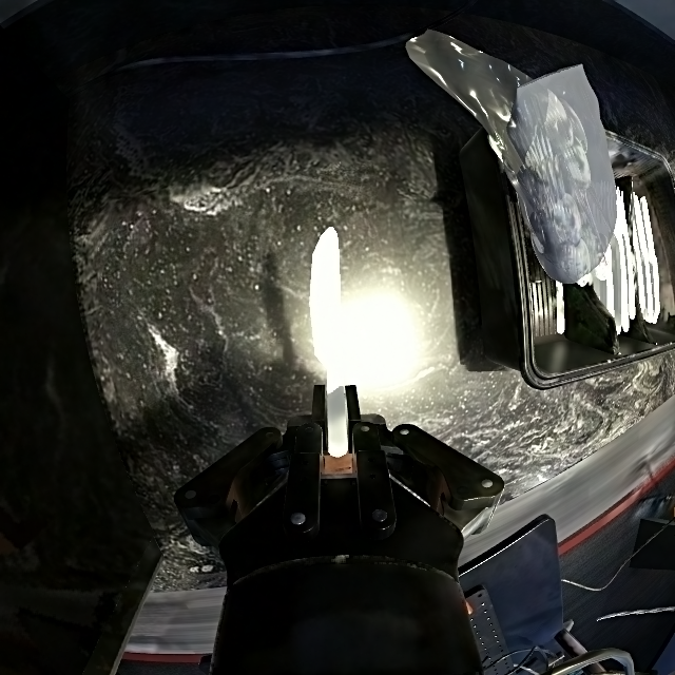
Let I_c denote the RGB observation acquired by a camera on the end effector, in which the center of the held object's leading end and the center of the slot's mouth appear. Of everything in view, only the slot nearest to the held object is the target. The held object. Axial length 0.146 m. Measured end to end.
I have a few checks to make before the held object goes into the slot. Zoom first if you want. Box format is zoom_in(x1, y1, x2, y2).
zoom_in(280, 380, 390, 490)
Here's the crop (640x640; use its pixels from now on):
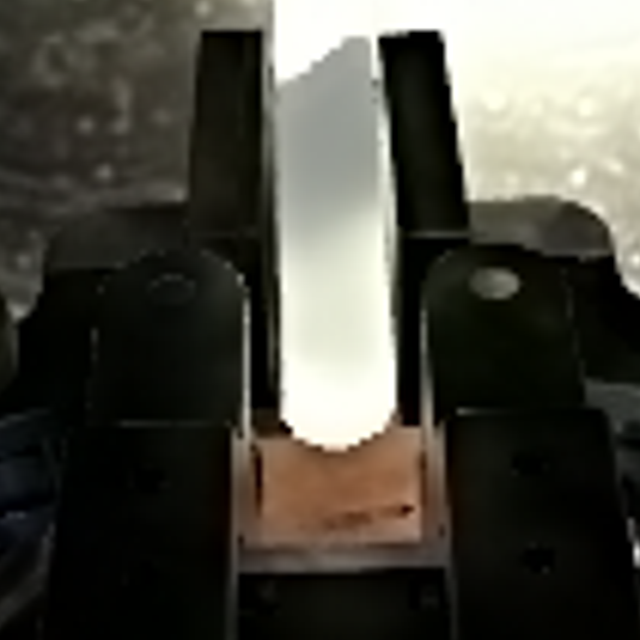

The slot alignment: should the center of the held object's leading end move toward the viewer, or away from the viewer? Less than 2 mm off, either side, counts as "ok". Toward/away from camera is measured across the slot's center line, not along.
Toward

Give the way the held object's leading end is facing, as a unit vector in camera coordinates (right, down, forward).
[0.06, 0.90, 0.42]

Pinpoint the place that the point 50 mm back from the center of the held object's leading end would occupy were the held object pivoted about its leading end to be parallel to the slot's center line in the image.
[314, 92]

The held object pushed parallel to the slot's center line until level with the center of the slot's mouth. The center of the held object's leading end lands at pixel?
[347, 479]

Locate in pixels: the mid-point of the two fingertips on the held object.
[325, 104]

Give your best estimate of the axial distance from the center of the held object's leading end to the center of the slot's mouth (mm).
6 mm

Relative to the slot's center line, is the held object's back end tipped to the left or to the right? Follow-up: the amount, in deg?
0 deg

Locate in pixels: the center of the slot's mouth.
[356, 519]

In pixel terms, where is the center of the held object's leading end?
[344, 441]

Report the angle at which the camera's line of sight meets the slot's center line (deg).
43 deg

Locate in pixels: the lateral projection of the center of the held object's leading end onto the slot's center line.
[352, 481]
